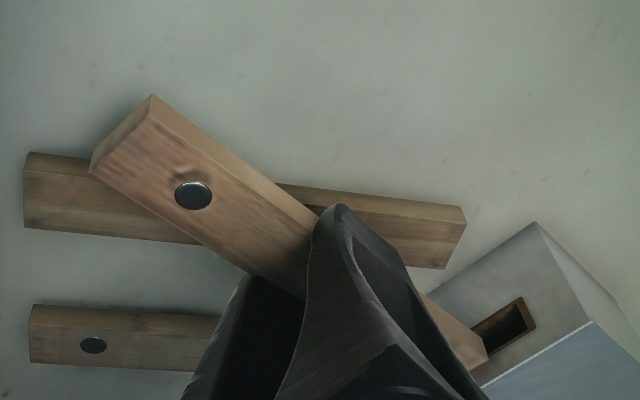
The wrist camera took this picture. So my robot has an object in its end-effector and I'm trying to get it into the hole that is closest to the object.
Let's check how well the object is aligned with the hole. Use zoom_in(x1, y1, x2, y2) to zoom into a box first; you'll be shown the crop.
zoom_in(350, 210, 540, 400)
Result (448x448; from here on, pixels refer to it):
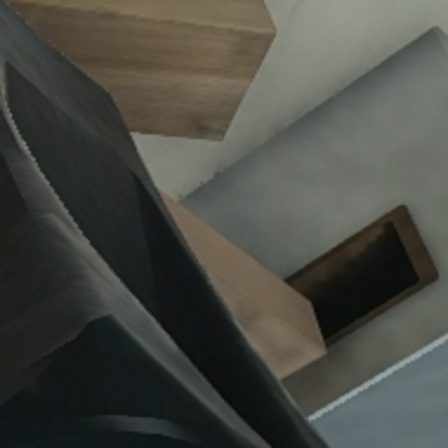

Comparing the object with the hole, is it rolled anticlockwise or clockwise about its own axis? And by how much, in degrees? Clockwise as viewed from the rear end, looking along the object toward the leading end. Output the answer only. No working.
clockwise, 2.9°

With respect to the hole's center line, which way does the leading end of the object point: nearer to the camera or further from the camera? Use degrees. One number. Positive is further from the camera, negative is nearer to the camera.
-0.4

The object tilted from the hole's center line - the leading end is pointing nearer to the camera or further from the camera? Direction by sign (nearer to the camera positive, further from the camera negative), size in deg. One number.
0.4

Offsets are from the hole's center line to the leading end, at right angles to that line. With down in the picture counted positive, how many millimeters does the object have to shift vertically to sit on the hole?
-11.3 mm

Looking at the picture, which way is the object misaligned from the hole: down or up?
Down

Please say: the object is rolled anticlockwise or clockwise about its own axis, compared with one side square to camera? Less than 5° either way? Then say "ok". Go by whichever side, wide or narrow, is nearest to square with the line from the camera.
clockwise

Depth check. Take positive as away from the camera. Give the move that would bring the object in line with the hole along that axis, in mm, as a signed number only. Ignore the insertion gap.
-3.0
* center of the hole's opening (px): (332, 295)
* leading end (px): (255, 363)
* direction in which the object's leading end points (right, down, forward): [0.68, 0.51, 0.53]

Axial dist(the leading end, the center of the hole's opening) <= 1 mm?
yes
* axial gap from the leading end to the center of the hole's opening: 0.7 mm
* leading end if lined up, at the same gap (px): (329, 293)
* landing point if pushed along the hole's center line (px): (258, 366)
